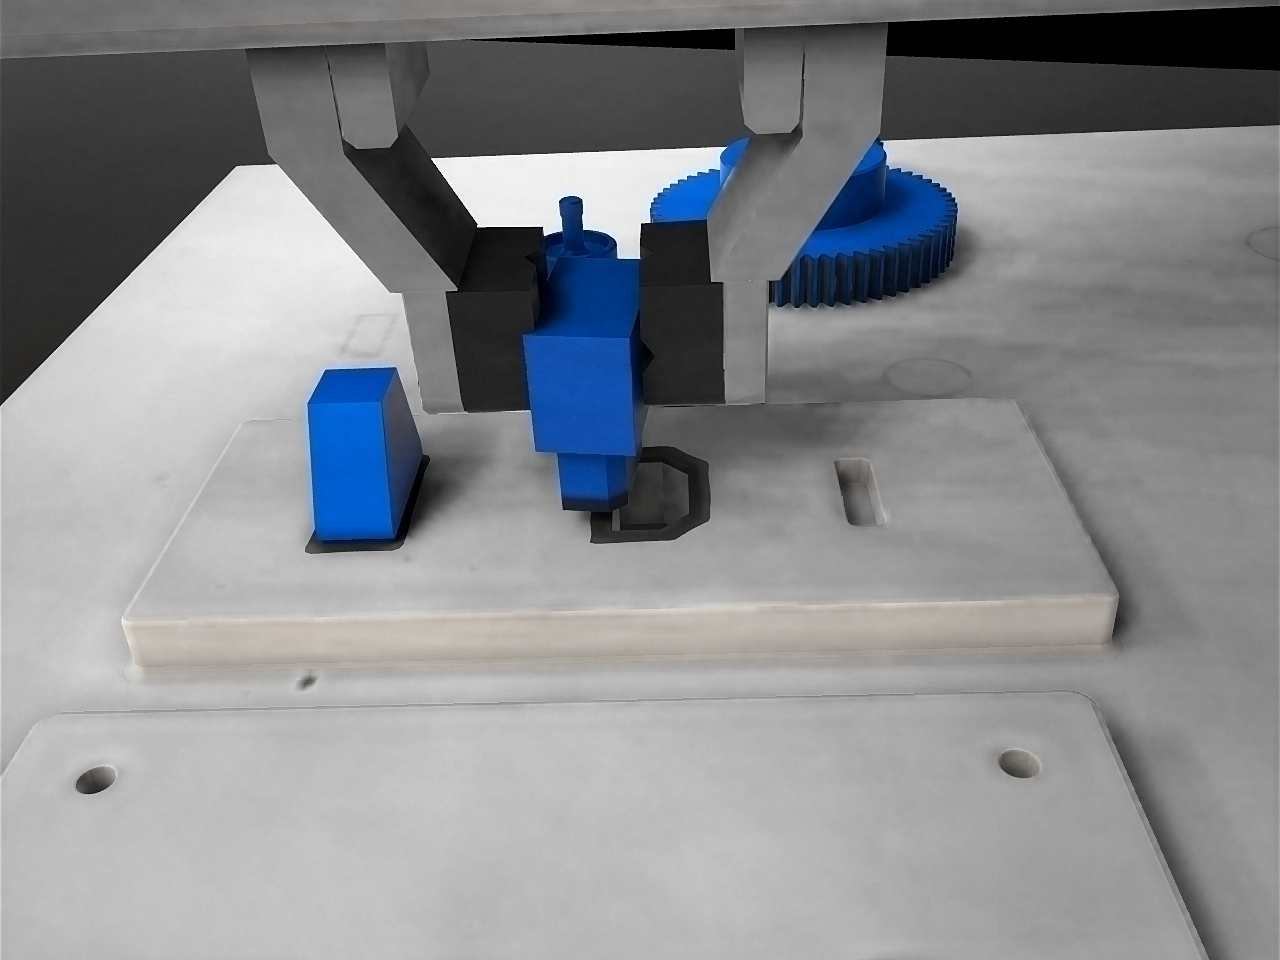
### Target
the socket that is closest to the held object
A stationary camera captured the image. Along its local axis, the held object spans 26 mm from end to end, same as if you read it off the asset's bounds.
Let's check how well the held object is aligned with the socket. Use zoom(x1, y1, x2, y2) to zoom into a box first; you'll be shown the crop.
zoom(510, 190, 860, 540)
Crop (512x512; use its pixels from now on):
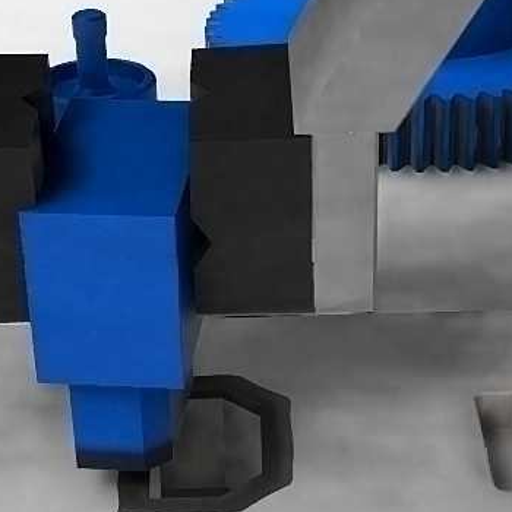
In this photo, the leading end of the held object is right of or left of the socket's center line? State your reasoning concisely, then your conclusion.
Lower end at (138, 416), socket at (206, 441)
Gap along the axis ≈ 3.1 mm
Pushed straight in, it lands at (140, 445)
Its miss has a component of 65.4 px left
Scale that way ≈ 11.05 px/mm
Offset = 65.4 / 11.05 = 5.9 mm
So: Left
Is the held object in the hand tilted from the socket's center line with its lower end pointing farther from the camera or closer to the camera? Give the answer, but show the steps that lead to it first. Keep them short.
Lower end at (138, 416)
20 mm back along its center line: (124, 218)
If it were straight, that would be at (124, 212)
The difference has a component of 6.1 px closer to the camera
At about 4.97 px/mm, that's 6.1 / 4.97 = 1.2 mm
Its tail end leans asin(1.2 / 20) = 3° that way, so its lower end points farther from the camera
So: Farther
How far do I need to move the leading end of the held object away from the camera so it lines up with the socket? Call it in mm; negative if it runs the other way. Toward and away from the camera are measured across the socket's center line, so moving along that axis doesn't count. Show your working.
Lower end at (138, 416), socket at (206, 441)
Gap along the axis ≈ 3.1 mm
Pushed straight in, it lands at (140, 445)
Its miss has a component of 0.3 px closer to the camera
Scale that way ≈ 5.79 px/mm
Offset = 0.3 / 5.79 = 0.1 mm
So: 0.1
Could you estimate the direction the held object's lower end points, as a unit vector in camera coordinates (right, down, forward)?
[0.04, 0.82, 0.57]
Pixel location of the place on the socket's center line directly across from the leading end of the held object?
(204, 412)
